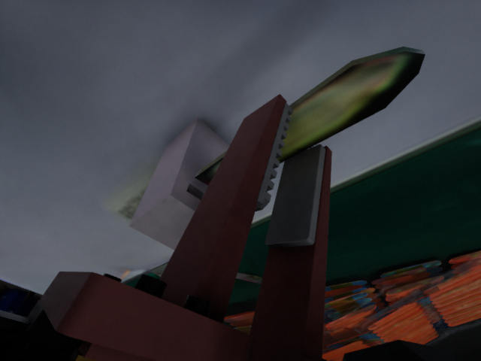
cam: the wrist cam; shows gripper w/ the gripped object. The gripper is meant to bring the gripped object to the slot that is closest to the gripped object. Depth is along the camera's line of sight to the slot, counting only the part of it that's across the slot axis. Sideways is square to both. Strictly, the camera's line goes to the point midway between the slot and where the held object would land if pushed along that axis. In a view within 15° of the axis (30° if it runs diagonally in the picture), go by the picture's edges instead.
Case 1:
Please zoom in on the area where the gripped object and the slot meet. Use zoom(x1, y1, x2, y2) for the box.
zoom(160, 90, 320, 250)
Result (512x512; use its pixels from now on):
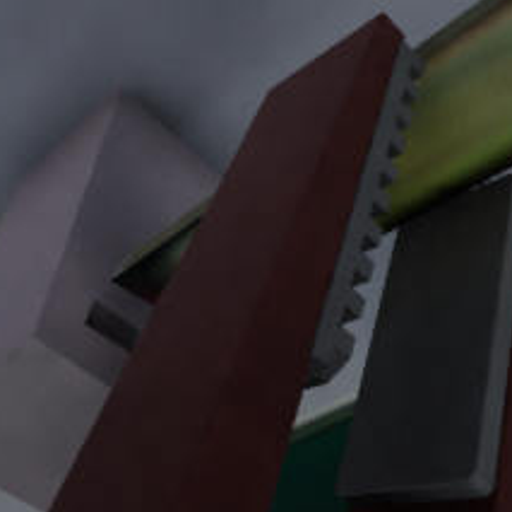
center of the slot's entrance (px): [135, 343]
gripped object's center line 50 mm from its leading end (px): [404, 145]
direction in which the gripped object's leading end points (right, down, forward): [-0.68, 0.39, 0.62]
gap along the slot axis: 8.6 mm
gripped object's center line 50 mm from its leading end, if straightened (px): [414, 120]
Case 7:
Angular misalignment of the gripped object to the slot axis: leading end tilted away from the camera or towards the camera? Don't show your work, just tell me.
away
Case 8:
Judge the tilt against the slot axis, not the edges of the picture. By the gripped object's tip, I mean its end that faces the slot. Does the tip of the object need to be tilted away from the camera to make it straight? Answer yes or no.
no
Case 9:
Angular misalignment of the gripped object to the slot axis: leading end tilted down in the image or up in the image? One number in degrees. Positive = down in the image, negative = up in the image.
-2
